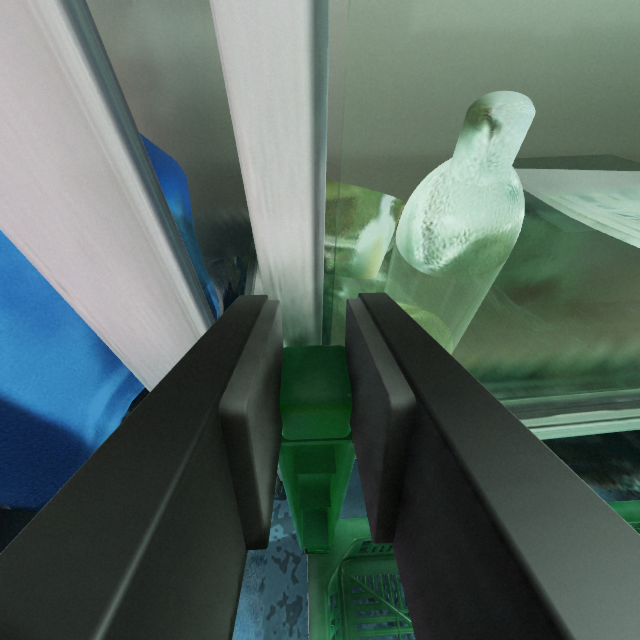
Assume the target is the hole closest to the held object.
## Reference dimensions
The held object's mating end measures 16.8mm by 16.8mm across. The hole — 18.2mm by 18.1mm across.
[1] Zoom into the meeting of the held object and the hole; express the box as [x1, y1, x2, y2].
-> [280, 490, 380, 590]
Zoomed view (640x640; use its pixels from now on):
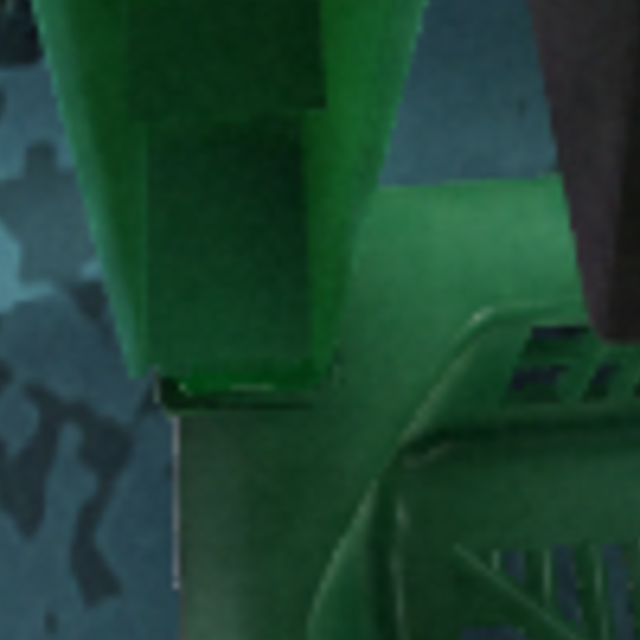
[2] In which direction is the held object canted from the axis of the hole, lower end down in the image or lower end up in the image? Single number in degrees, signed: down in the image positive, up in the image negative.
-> 4
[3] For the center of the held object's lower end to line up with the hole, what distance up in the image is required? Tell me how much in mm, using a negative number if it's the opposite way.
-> -0.5
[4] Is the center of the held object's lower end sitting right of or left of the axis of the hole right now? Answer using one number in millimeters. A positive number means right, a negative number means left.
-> -2.2
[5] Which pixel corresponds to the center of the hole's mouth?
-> (245, 285)
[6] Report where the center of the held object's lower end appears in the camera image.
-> (226, 278)
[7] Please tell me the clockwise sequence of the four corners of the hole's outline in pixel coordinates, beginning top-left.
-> (166, 192), (317, 181), (330, 383), (169, 395)
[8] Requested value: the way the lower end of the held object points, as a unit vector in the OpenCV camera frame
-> [-0.01, 0.74, 0.67]
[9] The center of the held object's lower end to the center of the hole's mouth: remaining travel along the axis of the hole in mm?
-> Can't tell exactly when looking along the axis: probably 0 to 20 mm. A look from the side would help.
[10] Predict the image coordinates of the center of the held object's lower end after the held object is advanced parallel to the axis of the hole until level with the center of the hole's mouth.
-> (227, 279)
